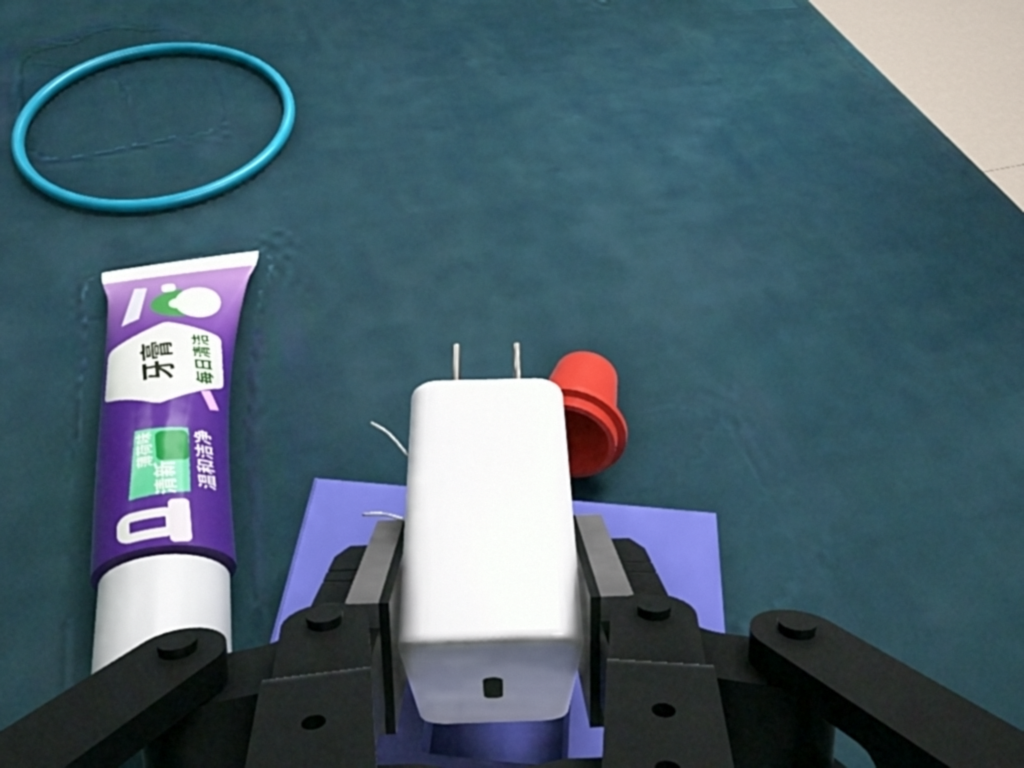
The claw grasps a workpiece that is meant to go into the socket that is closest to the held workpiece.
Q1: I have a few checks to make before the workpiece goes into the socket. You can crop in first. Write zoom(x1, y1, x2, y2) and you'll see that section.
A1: zoom(270, 378, 660, 768)
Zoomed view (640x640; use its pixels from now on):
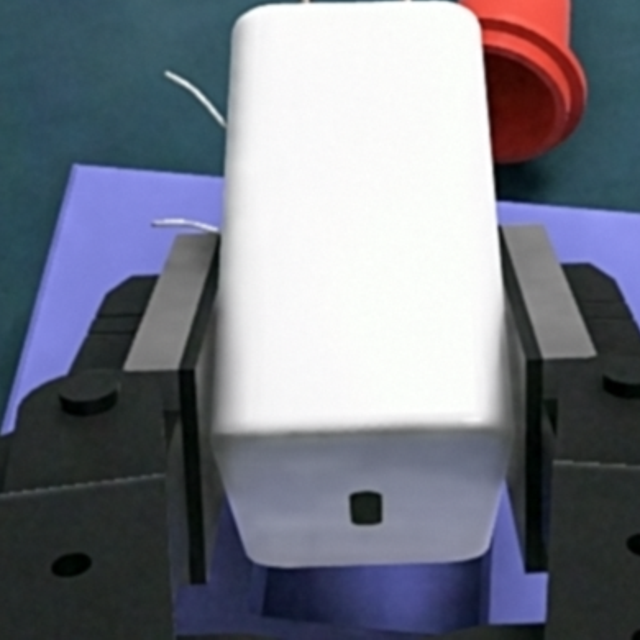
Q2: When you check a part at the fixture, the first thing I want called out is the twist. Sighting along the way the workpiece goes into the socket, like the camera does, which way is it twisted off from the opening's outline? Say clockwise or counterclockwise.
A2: counterclockwise
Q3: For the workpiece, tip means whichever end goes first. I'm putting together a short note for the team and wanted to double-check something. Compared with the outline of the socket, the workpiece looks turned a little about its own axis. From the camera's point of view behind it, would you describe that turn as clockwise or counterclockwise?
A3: Counterclockwise
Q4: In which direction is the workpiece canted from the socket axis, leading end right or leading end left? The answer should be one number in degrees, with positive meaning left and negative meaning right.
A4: -0.9
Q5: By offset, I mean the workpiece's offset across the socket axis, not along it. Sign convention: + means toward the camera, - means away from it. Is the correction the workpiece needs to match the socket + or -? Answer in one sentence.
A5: The correction is +.
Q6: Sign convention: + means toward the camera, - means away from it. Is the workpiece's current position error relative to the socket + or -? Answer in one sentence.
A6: The error is -.
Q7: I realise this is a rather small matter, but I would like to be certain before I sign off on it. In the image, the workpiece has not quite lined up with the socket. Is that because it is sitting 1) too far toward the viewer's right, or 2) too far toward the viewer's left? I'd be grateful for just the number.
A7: 2
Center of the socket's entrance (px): [385, 425]
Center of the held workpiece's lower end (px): [365, 369]
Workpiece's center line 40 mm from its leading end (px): [360, 232]
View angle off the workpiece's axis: 21.4°
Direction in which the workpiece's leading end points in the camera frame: [-0.01, 0.60, 0.80]
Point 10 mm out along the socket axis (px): [386, 400]
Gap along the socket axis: 11.0 mm
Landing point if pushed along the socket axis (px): [365, 398]
